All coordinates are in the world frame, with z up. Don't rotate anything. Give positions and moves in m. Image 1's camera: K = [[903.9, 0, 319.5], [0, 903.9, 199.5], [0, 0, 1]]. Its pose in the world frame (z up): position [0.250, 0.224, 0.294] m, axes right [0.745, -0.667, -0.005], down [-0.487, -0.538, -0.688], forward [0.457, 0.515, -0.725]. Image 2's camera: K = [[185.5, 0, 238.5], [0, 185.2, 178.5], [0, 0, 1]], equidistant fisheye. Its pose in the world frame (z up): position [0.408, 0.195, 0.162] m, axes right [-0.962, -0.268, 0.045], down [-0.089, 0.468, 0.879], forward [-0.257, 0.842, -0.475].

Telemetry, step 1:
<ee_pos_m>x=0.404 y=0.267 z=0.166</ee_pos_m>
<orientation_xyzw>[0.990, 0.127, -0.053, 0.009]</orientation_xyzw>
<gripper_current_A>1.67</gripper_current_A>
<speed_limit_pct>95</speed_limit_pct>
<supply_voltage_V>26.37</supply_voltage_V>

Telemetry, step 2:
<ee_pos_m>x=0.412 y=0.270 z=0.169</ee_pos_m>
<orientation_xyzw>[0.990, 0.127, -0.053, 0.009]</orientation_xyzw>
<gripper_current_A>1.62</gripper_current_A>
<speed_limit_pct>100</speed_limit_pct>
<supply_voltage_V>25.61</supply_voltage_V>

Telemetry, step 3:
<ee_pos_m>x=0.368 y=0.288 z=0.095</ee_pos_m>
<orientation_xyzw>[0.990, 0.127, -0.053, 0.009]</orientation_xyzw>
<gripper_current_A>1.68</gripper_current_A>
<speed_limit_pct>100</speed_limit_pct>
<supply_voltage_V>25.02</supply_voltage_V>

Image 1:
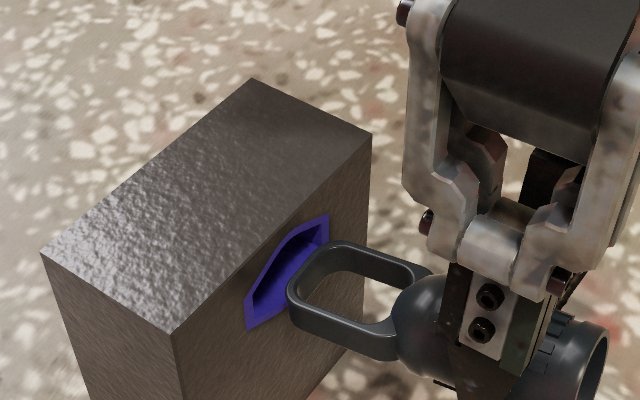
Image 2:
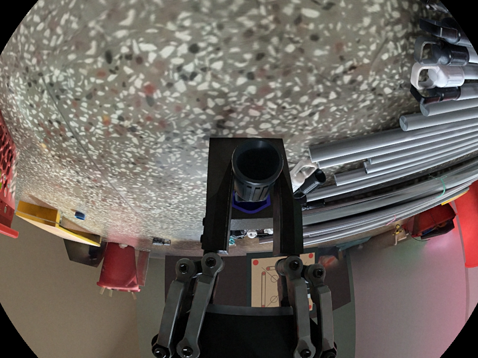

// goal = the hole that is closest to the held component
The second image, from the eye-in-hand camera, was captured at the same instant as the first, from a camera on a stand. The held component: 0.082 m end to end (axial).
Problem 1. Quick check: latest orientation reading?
[0.990, 0.127, -0.053, 0.009]

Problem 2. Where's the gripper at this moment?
x=0.368 y=0.288 z=0.095

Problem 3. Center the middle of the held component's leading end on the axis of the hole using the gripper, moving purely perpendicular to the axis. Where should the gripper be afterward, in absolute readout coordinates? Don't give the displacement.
x=0.367 y=0.288 z=0.095
